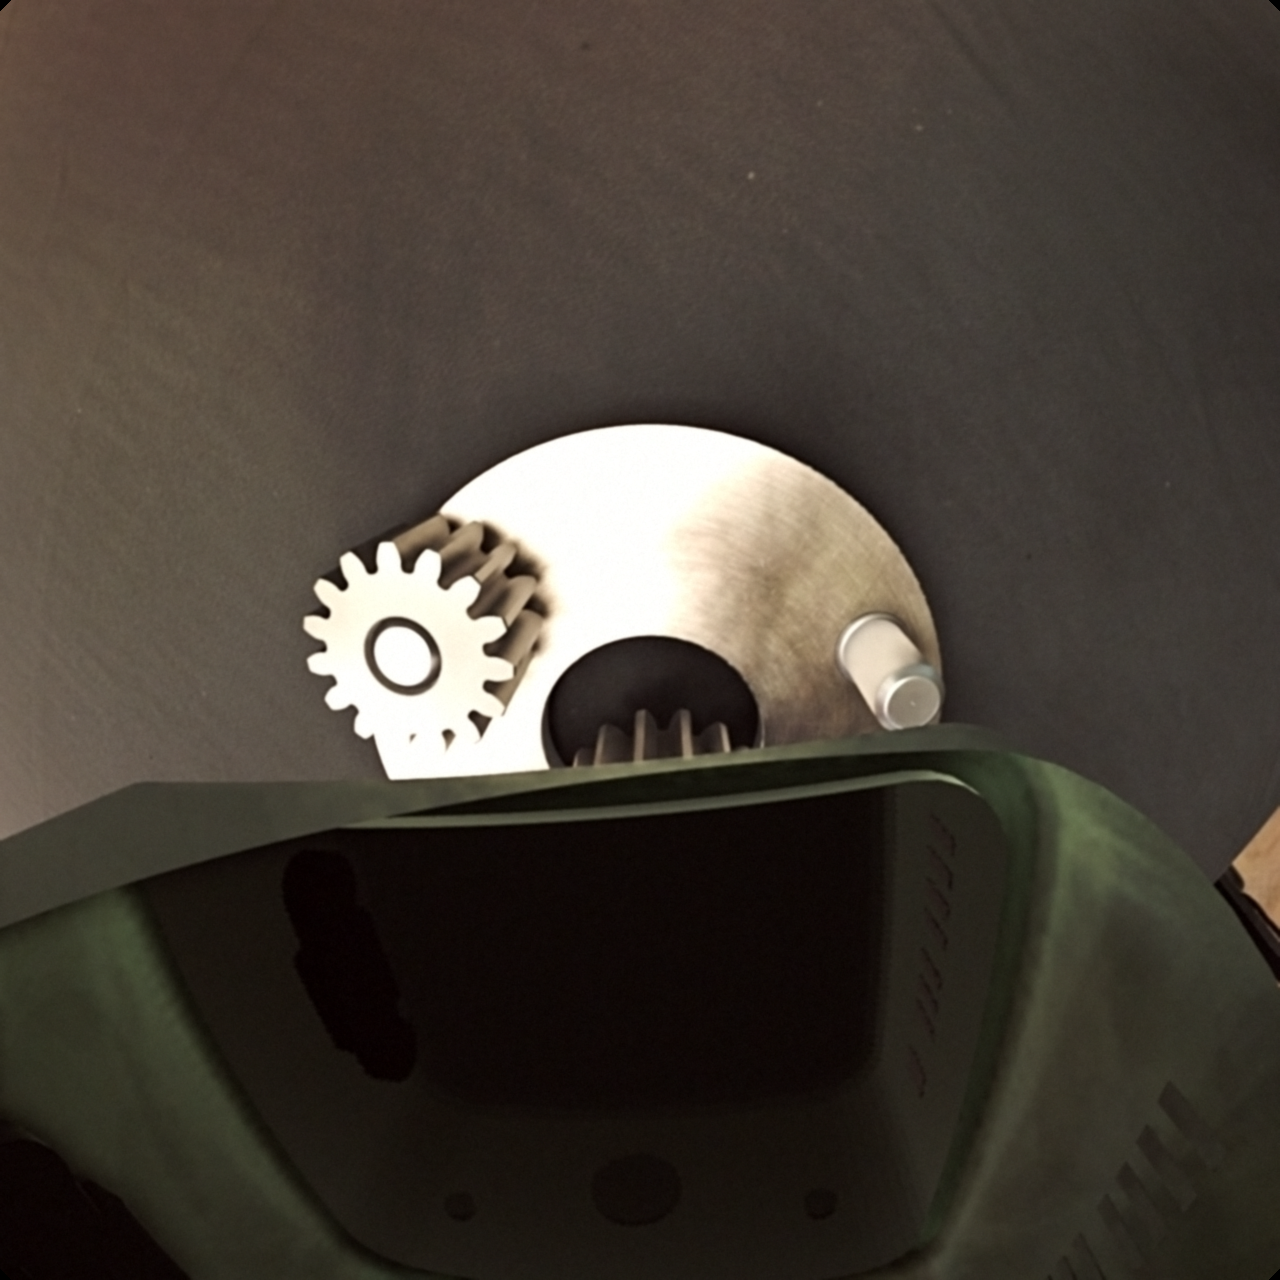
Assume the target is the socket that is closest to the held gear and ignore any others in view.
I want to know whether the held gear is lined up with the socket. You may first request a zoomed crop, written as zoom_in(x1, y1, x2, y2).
zoom_in(420, 630, 830, 1040)
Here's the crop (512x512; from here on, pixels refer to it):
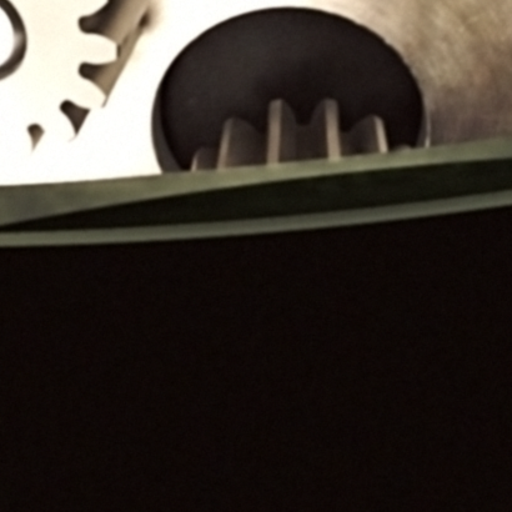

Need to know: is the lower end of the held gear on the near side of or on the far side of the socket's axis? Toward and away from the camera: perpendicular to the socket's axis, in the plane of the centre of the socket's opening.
far side
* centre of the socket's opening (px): [288, 137]
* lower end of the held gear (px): [304, 201]
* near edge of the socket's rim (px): [293, 7]
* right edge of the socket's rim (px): [427, 142]
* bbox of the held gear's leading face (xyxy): [186, 97, 420, 288]
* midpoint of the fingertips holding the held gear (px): [305, 244]
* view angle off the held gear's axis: 36°
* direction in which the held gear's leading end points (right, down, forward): [0.03, -0.37, 0.93]
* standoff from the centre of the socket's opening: 0.78 cm
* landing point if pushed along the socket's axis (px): [305, 176]
